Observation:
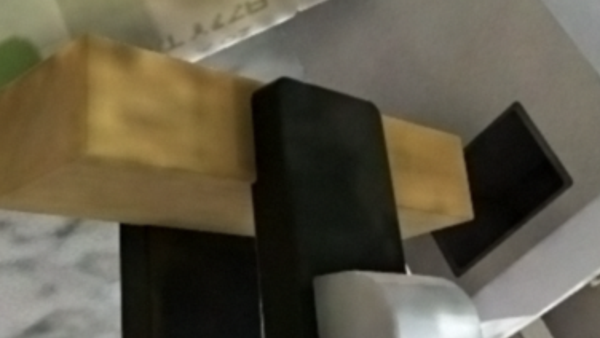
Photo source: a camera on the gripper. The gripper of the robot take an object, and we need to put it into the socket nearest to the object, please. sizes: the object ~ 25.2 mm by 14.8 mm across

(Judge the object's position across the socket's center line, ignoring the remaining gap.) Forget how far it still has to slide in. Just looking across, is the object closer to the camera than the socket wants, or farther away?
farther away
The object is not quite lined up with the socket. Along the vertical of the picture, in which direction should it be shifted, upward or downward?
Upward
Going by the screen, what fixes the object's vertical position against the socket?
Bring it higher
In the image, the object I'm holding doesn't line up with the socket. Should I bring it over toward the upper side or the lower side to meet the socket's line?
upper
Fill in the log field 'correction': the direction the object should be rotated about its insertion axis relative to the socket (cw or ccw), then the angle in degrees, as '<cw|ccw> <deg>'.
ccw 21
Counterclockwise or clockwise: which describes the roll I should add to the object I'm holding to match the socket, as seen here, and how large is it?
Counterclockwise, 21°.
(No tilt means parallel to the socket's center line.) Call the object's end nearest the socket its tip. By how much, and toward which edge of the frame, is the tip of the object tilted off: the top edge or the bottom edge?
5° toward the bottom edge
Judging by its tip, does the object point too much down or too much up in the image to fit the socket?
down
